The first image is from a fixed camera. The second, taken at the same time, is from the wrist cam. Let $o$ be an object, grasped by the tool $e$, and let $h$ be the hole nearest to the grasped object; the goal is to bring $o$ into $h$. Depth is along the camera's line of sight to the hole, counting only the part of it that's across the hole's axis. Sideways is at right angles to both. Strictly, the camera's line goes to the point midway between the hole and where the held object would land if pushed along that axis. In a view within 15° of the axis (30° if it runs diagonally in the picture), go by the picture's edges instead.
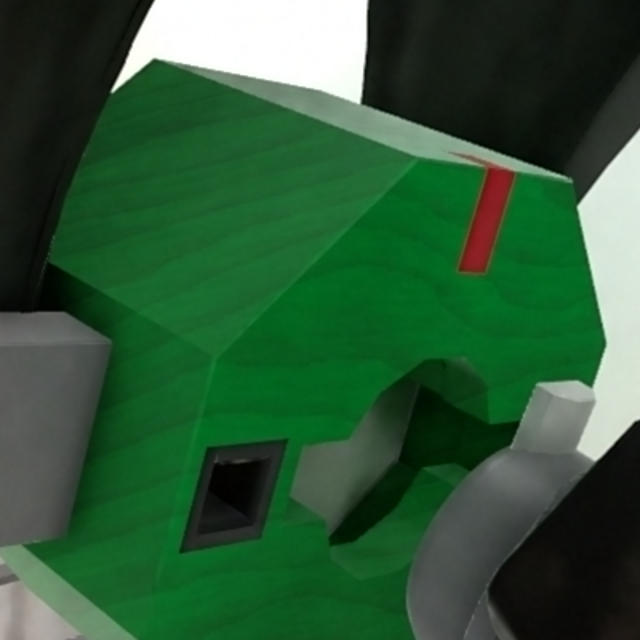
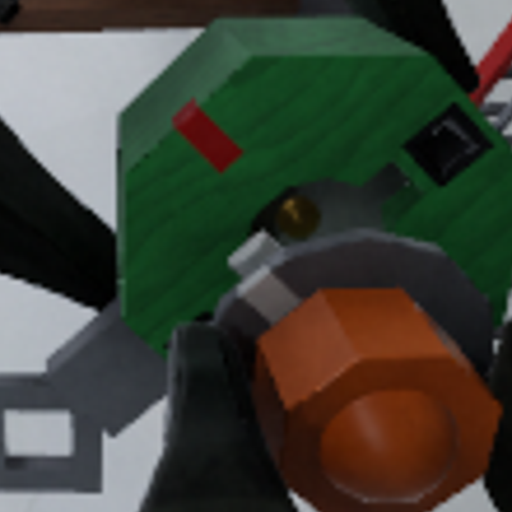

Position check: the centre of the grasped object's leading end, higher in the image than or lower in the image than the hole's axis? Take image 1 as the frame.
Lower
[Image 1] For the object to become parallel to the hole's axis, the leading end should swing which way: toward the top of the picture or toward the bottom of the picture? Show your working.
Leading end at [483, 537]
10 mm back along its center line: [563, 594]
If it were straight, that would be at [567, 586]
The difference has a component of 9.2 px toward the bottom of the picture
At about 10.96 px/mm, that's 9.2 / 10.96 = 0.8 mm
Its back end leans asin(0.8 / 10) = 5° that way, so its leading end points toward the top of the picture
Answer: Down
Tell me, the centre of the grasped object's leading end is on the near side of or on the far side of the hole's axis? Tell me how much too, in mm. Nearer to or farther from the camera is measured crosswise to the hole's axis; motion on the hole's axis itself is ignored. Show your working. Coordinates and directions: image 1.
Image 1: leading end at [483, 537], hole at [411, 468]
Image 2: leading end at [316, 309], hole at [319, 250]
Let g be the gap along the axis, d the offset away from image 1's camera, and s the offset downward in image 1
s ≈ 2.4 mm
In image 1 it looks 9.3 mm out along the axis: 0.85 g + 0.53 d - 0.01 s = 9.3
In image 2 it looks -5.3 mm across the axis (right is positive): 0.98 d - 0.22 s = -5.3
Solving: g = 14.0 mm, d = -4.9 mm
Answer: Near side, 4.9 mm
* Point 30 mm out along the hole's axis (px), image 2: [375, 336]
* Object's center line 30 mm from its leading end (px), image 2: [382, 434]
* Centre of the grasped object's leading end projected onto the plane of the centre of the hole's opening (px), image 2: [295, 272]
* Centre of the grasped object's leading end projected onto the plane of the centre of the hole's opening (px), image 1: [378, 476]
